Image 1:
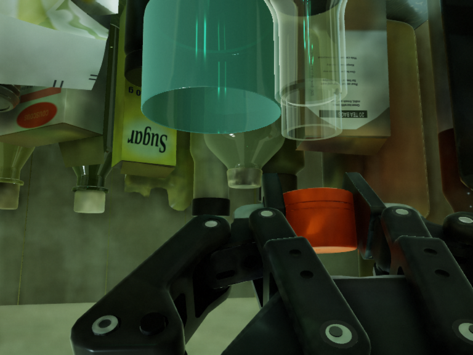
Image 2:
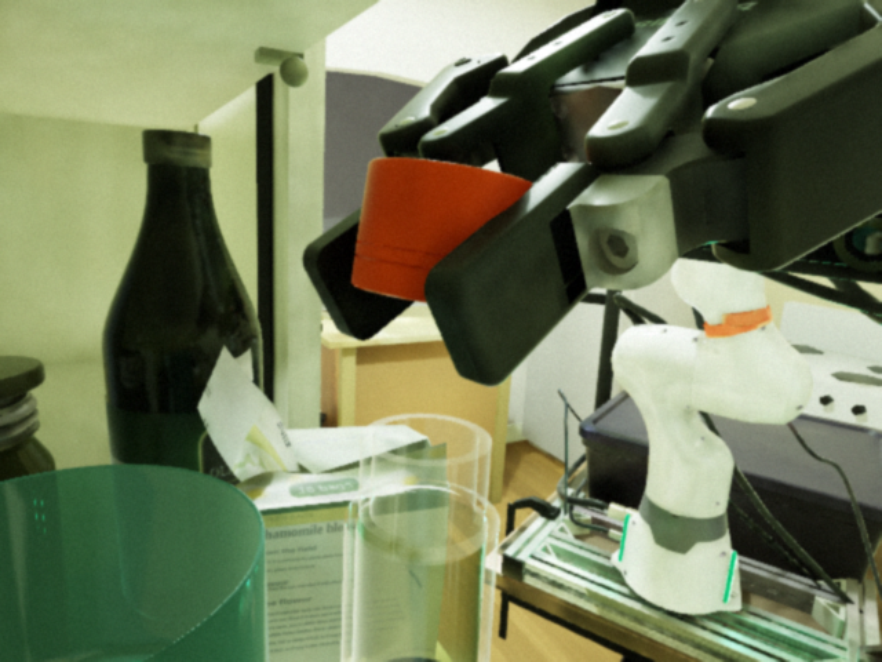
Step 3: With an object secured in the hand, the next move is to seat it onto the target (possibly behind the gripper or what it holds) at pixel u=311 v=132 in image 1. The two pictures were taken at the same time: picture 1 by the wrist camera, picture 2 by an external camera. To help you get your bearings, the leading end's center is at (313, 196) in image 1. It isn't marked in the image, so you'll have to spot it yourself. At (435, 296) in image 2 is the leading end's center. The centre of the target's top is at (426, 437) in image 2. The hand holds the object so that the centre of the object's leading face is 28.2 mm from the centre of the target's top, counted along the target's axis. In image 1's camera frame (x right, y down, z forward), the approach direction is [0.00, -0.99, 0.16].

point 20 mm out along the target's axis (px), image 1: (312, 178)
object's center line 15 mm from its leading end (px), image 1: (316, 232)
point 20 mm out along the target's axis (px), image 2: (431, 338)
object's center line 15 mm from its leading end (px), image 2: (447, 216)
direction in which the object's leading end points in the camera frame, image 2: [-0.16, 0.98, 0.14]
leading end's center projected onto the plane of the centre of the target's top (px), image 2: (428, 437)
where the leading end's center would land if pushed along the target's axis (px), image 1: (312, 132)
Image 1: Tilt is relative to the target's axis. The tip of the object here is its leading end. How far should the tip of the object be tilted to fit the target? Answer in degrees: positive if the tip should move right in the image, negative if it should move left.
+2°
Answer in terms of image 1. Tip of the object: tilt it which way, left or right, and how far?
2° to the right
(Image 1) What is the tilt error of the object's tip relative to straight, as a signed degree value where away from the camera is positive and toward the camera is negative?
+7°
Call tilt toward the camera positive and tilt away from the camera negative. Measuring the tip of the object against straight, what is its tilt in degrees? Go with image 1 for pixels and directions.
-7°
